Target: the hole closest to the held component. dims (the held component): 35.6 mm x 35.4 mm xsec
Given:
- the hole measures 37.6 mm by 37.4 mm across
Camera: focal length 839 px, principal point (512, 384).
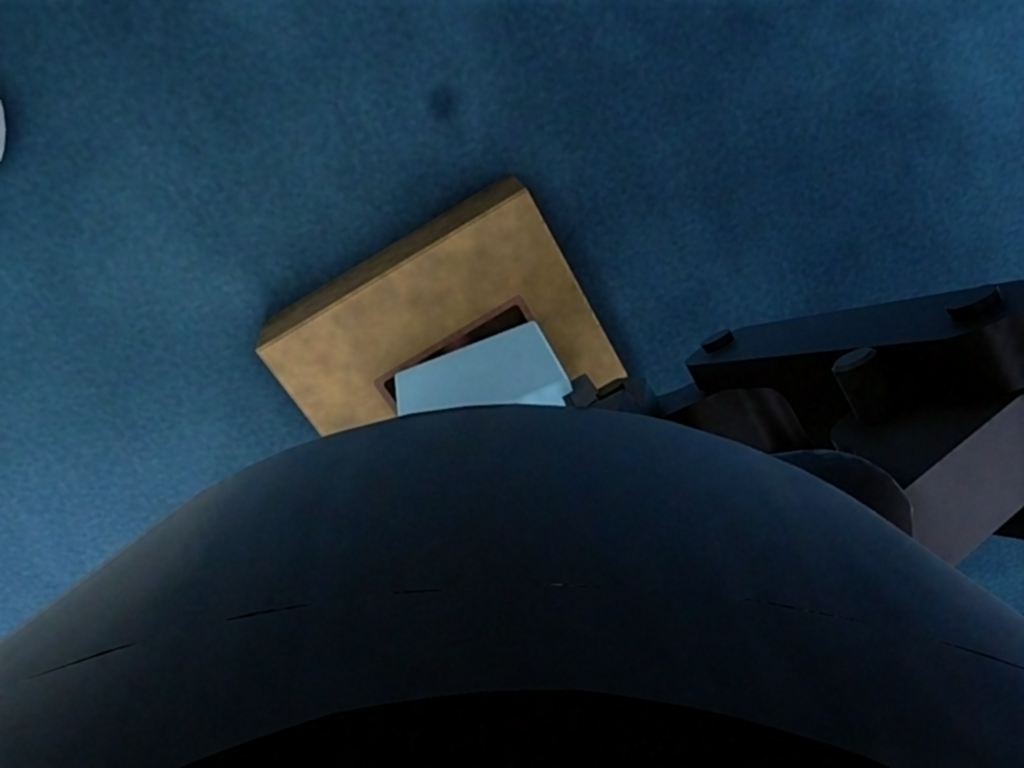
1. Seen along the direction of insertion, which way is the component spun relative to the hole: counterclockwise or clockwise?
It's spun clockwise.
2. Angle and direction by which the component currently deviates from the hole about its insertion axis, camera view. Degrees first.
10° clockwise
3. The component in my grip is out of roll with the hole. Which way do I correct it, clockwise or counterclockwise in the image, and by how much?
Counterclockwise, by 10°.
